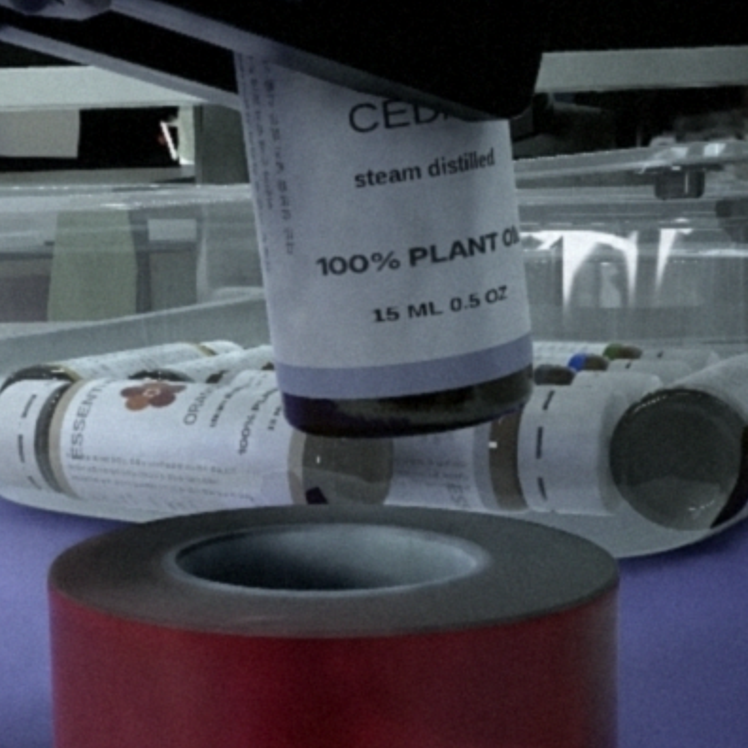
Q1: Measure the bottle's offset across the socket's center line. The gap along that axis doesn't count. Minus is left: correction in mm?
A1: -8.0 mm
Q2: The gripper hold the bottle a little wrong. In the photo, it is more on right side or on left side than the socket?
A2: Right side
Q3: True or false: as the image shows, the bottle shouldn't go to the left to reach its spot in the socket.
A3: False
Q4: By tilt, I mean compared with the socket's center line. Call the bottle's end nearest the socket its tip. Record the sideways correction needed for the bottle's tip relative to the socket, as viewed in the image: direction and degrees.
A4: Left, 6°
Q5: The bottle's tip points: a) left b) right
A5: b
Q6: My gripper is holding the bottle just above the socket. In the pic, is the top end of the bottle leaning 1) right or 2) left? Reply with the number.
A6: 2
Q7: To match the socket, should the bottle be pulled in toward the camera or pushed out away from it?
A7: Pulled in
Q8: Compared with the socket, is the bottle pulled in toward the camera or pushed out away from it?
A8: Pushed out
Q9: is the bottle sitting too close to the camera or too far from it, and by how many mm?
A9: too far from the camera, 5.1 mm
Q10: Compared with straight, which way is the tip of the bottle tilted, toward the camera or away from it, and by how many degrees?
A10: Away from the camera, 5°
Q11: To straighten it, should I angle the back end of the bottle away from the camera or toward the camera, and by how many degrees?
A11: Away from the camera, 5 degrees
